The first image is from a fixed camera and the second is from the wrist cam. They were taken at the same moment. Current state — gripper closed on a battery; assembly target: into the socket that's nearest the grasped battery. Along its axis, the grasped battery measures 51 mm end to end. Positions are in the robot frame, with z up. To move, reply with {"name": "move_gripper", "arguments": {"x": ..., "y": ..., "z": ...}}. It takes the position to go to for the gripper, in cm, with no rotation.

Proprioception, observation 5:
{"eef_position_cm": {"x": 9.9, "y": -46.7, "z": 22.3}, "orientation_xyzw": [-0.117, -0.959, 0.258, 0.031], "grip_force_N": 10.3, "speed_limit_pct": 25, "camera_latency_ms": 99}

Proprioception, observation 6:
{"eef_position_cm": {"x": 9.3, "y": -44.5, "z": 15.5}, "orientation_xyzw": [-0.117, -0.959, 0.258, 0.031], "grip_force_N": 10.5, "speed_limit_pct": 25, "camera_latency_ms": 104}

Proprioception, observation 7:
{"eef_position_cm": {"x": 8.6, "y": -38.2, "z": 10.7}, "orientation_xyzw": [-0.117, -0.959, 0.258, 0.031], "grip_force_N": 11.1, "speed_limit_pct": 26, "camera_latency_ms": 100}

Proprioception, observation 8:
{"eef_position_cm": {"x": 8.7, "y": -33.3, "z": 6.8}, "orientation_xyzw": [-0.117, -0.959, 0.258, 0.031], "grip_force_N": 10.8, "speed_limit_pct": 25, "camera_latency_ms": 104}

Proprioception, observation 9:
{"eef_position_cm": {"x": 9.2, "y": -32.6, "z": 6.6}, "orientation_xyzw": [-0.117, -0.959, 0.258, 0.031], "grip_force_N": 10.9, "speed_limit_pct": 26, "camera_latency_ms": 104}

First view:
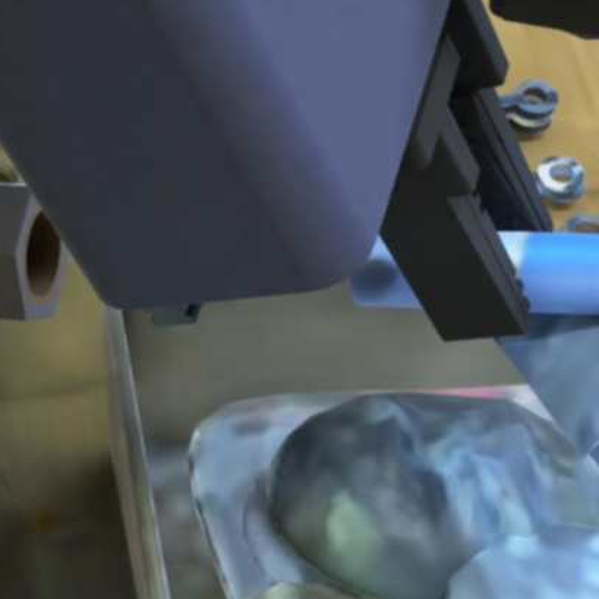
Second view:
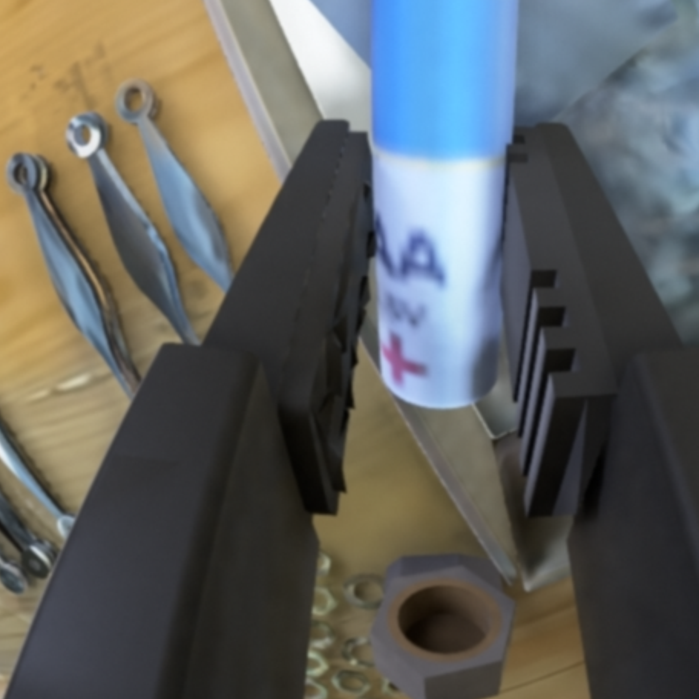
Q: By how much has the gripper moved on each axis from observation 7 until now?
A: {"x": 0.6, "y": 5.6, "z": -4.1}

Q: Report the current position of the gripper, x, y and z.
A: {"x": 9.2, "y": -32.6, "z": 6.6}

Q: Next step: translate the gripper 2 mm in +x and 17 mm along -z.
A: {"name": "move_gripper", "arguments": {"x": 9.4, "y": -32.6, "z": 4.9}}
